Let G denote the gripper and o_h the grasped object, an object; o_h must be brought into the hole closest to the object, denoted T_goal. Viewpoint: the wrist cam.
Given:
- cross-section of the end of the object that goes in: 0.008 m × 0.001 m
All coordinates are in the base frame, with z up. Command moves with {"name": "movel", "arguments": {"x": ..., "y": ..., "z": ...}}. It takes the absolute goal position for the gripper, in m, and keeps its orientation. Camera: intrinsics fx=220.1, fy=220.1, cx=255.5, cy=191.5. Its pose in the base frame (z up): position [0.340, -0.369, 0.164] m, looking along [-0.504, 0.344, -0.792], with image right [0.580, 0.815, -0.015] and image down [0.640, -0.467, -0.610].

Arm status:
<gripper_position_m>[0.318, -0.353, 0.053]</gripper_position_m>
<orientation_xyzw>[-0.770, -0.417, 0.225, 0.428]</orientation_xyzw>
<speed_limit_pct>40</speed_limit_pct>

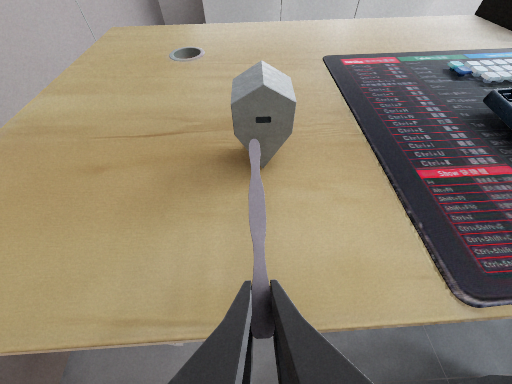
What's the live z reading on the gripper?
0.053

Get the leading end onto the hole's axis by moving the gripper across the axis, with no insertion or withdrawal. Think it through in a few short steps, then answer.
Now at [0.318, -0.353, 0.053]
Move by [0.005, 0.007, -0.004]
x: 0.318 + 0.005 = 0.323
y: -0.353 + 0.007 = -0.346
z: 0.053 - 0.004 = 0.049
So: {"name": "movel", "arguments": {"x": 0.323, "y": -0.346, "z": 0.049}}
